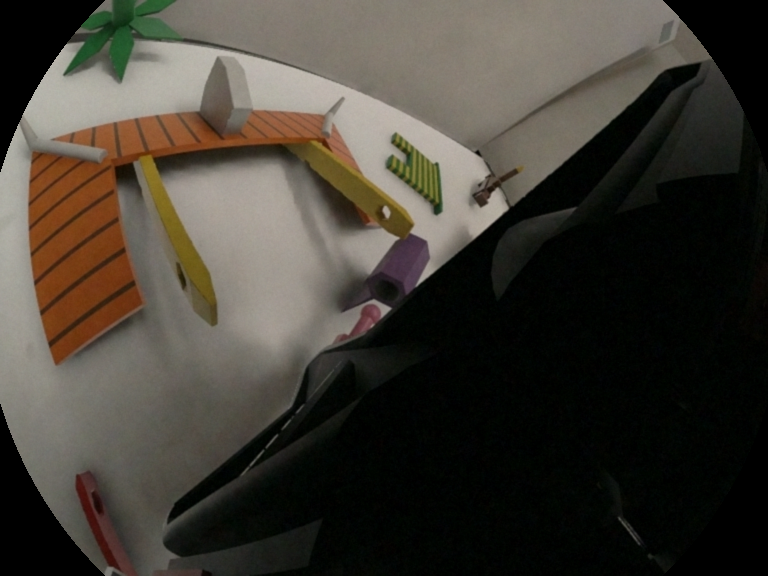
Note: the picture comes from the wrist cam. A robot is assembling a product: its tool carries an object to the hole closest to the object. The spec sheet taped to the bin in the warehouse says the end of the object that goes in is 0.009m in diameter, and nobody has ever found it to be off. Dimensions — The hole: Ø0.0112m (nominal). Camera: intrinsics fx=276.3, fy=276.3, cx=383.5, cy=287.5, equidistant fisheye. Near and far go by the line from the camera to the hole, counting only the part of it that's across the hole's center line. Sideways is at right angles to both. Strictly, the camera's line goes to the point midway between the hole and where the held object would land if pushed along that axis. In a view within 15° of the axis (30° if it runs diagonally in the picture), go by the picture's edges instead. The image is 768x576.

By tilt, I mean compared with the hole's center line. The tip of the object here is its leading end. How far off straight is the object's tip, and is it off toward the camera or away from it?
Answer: 8°, toward the camera
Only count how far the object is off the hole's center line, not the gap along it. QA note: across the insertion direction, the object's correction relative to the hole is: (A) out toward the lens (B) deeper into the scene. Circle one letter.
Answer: A
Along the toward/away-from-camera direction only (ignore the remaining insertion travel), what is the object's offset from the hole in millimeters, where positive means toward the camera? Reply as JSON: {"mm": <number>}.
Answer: {"mm": -7}
